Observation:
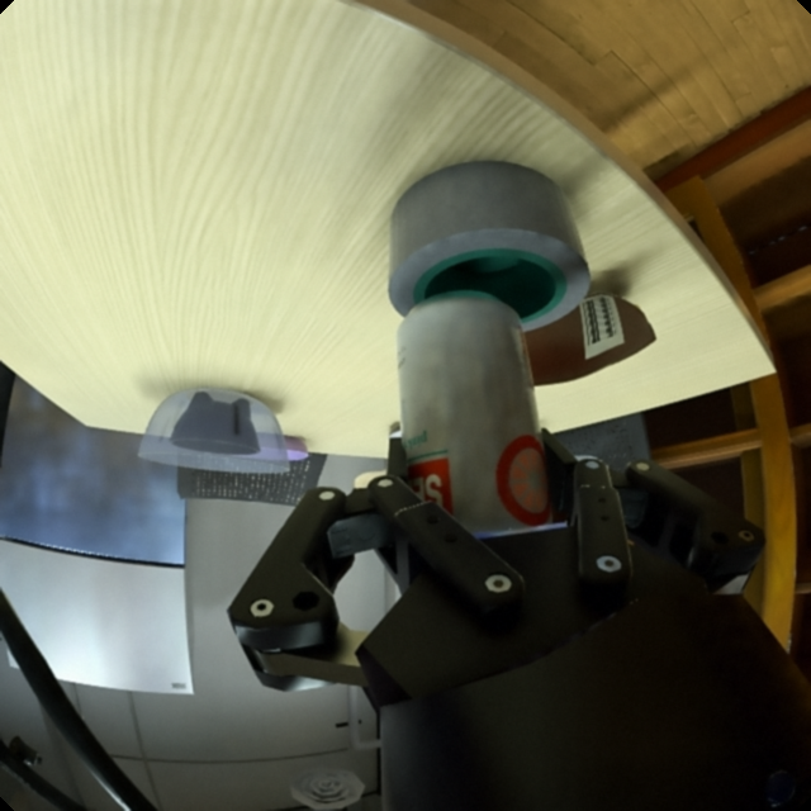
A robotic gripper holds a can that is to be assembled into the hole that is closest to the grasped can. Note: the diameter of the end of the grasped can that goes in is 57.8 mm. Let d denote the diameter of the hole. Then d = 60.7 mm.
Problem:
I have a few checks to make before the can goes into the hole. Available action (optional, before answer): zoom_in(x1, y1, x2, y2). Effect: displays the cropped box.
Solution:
zoom_in(310, 160, 680, 530)
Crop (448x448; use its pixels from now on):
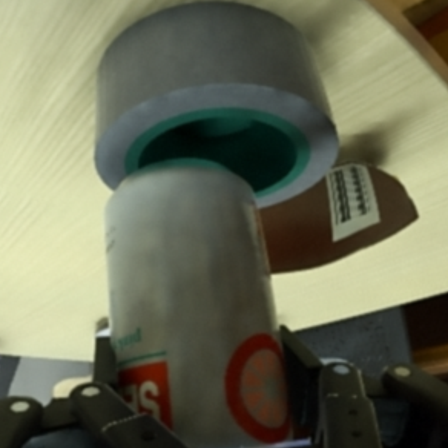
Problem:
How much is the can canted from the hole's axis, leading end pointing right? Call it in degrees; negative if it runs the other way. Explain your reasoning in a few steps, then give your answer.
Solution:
Leading end at (176, 190)
50 mm back along its center line: (192, 317)
If it were straight, that would be at (183, 319)
The difference has a component of 9.9 px right
At about 2.88 px/mm, that's 9.9 / 2.88 = 3.4 mm
Its back end leans asin(3.4 / 50) = 4° that way, so its leading end points left
=> -4
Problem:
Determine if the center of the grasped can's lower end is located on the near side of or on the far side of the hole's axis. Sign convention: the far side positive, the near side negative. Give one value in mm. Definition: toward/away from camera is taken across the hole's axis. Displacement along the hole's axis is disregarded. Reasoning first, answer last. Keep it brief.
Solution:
Leading end at (176, 190), hole at (218, 164)
Gap along the axis ≈ 7.8 mm
Pushed straight in, it lands at (175, 173)
Its miss has a component of 5.8 px to the far side
Scale that way ≈ 1.3 px/mm
Offset = 5.8 / 1.3 = 4.5 mm
=> 4.5
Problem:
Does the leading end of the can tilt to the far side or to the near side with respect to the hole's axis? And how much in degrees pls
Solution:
2° to the far side
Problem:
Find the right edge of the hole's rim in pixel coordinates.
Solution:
(296, 160)
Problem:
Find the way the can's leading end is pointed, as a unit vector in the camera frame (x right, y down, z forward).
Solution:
[-0.06, -0.95, 0.30]
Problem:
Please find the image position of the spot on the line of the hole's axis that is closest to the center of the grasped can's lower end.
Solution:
(220, 182)
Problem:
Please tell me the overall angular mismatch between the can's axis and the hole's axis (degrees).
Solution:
4
